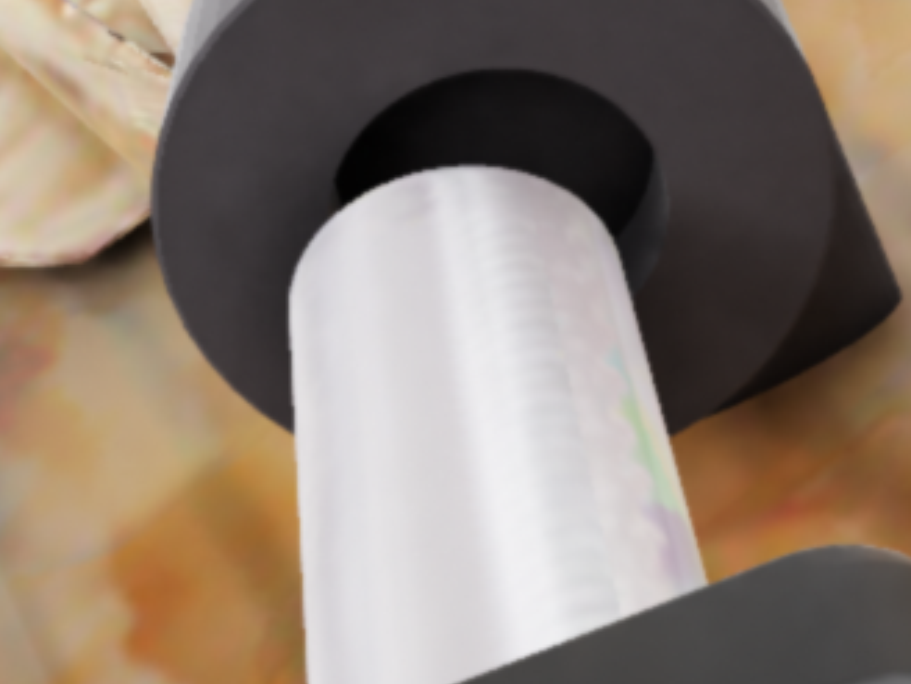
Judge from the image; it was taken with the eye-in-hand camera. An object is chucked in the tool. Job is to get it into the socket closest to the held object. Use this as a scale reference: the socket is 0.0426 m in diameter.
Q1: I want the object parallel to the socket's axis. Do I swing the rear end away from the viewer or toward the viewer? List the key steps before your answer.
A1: If it were straight, the object would be seen about 34° from end-on
It's seen about 42° from end-on
Its rear end leans 42 - 34 = 8° away from the viewer, so its leading end points toward the viewer
Answer: Toward

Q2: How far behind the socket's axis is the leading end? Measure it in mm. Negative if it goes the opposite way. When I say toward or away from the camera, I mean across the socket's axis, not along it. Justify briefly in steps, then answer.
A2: Leading end at (456, 292), socket at (499, 219)
Gap along the axis ≈ 6.6 mm
Pushed straight in, it lands at (455, 262)
Its miss has a component of 39.5 px away from the viewer
Scale that way ≈ 6.7 px/mm
Offset = 39.5 / 6.7 = 5.9 mm
Answer: 5.9

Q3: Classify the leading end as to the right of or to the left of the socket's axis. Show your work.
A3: Leading end at (456, 292), socket at (499, 219)
Gap along the axis ≈ 6.6 mm
Pushed straight in, it lands at (455, 262)
Its miss has a component of 47.4 px to the left
Scale that way ≈ 7.96 px/mm
Offset = 47.4 / 7.96 = 6.0 mm
Answer: Left

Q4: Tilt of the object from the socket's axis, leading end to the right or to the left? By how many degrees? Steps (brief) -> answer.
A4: Leading end at (456, 292)
50 mm back along its center line: (508, 618)
If it were straight, that would be at (471, 574)
The difference has a component of 33.7 px to the right
At about 9.89 px/mm, that's 33.7 / 9.89 = 3.4 mm
Its rear end leans asin(3.4 / 50) = 4° that way, so its leading end points to the left
Answer: Left, 4°
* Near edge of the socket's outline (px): (489, 68)
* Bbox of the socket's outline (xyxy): [328, 68, 667, 358]
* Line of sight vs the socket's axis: 32°
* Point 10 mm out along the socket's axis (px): (503, 263)
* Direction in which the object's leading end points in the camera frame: [-0.16, -0.59, 0.79]
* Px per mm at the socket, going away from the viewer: 6.8
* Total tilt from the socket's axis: 9°
